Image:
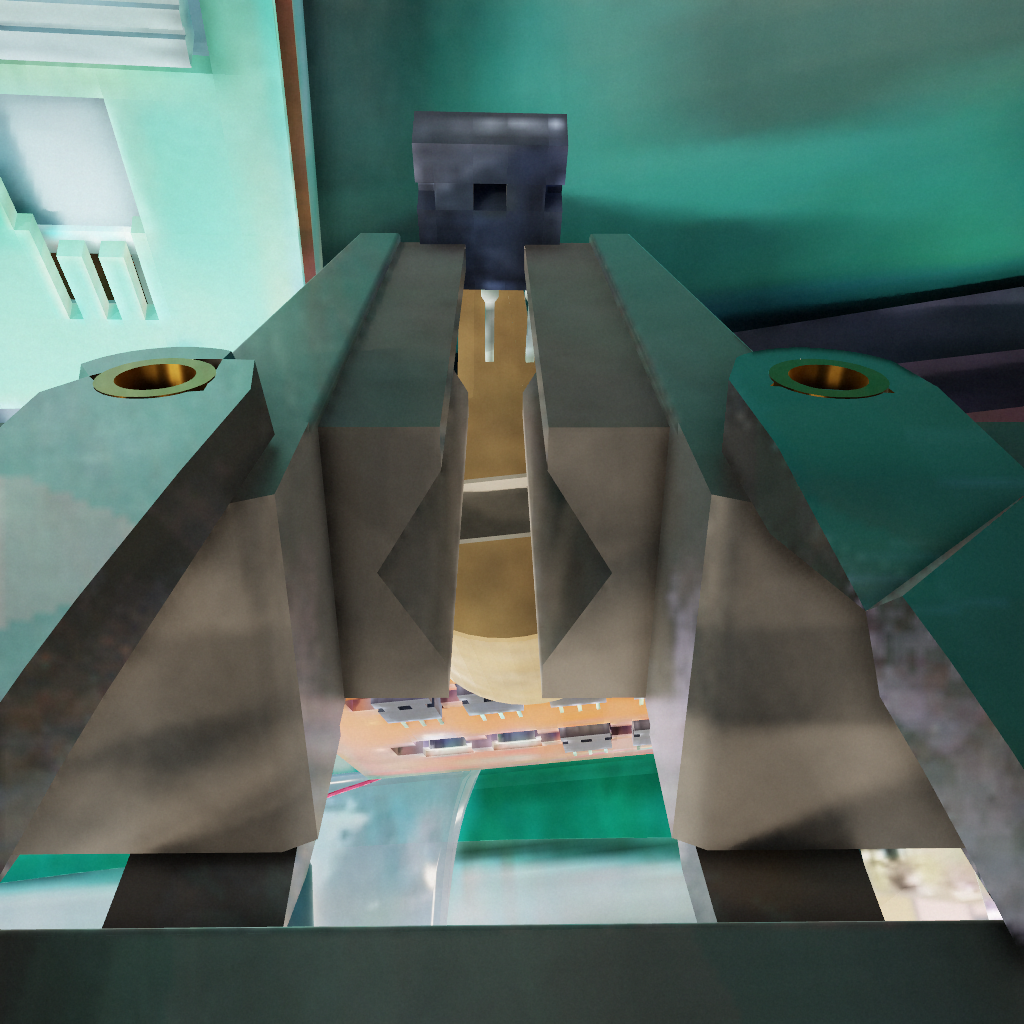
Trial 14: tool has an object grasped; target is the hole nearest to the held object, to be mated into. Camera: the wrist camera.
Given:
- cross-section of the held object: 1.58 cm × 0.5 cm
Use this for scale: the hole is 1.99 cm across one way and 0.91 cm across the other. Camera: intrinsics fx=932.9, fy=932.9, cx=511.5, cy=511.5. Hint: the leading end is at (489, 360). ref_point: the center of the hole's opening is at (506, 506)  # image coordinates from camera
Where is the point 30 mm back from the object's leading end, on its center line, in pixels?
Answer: (490, 180)

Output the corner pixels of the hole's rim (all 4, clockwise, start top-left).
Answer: (438, 486), (571, 472), (577, 527), (440, 541)

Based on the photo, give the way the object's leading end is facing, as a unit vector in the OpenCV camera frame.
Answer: [-0.02, 0.51, 0.86]

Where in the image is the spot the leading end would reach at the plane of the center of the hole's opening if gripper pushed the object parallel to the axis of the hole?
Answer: (503, 430)

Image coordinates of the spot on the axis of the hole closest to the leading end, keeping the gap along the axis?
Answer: (491, 443)

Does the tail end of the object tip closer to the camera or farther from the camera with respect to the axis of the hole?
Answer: farther

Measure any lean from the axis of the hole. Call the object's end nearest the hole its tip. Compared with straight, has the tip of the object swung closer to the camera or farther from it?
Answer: closer

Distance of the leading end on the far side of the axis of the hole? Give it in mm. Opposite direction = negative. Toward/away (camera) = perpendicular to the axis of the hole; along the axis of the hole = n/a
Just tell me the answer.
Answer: +12.9

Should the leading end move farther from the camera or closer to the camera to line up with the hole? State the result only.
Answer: closer

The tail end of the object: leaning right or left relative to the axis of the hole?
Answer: right

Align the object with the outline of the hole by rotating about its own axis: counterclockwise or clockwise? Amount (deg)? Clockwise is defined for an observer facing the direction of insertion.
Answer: counterclockwise, 4°

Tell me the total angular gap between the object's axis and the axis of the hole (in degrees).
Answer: 8°

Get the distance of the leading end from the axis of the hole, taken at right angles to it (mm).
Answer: 13.1 mm
